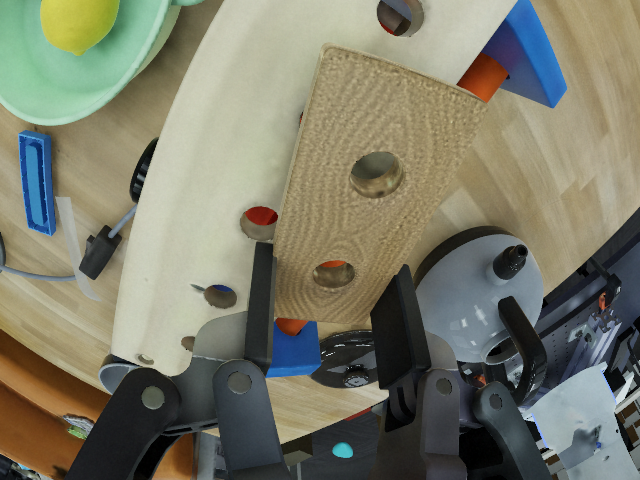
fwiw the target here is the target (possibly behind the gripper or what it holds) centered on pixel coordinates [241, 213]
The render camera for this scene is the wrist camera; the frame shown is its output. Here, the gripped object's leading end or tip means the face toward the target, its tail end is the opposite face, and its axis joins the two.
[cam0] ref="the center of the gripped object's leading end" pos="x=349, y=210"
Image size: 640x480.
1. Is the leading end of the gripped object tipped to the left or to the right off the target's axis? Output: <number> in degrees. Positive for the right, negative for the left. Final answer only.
1
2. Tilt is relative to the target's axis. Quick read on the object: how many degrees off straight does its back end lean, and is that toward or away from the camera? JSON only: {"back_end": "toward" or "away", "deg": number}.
{"back_end": "away", "deg": 7}
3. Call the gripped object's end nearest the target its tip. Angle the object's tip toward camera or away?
away
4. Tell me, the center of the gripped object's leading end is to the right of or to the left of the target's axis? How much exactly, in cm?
Right, 3.40 cm
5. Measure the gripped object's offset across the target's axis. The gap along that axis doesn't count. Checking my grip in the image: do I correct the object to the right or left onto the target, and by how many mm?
Left, 34.0 mm
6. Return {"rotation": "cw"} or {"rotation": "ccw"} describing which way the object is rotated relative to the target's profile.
{"rotation": "ccw"}
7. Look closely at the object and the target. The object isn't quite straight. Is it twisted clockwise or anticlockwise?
anticlockwise
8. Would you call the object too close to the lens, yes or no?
Yes
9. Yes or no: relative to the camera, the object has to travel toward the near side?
No
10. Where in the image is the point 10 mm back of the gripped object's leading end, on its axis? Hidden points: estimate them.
x=353, y=232
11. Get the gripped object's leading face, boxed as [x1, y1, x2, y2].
[261, 39, 472, 305]
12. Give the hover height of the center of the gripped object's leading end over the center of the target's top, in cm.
1.10 cm
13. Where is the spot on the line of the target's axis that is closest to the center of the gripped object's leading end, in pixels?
x=236, y=231
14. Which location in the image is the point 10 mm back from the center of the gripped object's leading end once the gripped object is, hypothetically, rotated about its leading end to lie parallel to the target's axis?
x=354, y=228
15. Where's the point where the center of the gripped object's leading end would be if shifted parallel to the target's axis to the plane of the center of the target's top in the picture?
x=343, y=193
